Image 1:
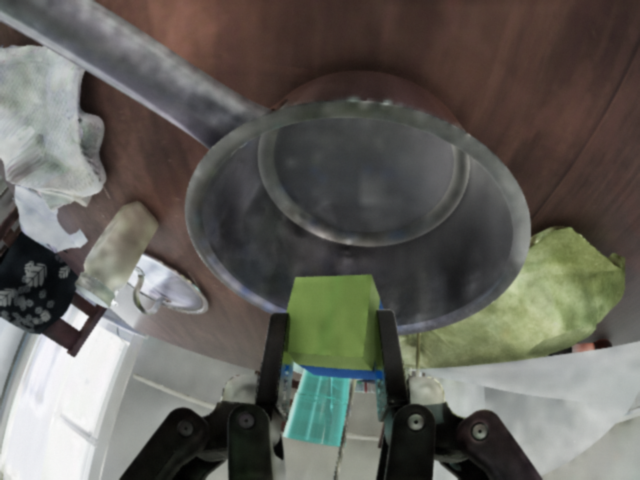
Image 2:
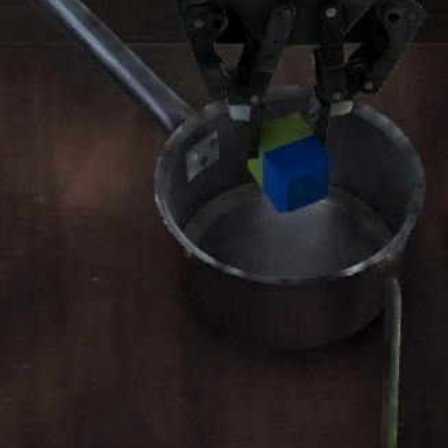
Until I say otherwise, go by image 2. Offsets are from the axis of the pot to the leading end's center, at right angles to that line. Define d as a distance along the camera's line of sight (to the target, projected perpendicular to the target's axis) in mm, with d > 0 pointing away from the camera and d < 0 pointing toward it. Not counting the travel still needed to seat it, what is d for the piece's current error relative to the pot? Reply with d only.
-8.2

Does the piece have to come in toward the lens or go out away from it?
out

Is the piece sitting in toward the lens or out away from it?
in

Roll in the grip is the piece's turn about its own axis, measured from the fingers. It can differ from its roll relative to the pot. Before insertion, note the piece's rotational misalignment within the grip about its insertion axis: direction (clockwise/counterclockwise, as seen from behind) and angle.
Counterclockwise, 16°

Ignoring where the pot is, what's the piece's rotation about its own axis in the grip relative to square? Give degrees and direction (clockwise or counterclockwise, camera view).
16° counterclockwise

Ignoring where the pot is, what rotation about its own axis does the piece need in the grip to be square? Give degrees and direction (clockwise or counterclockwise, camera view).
16° clockwise
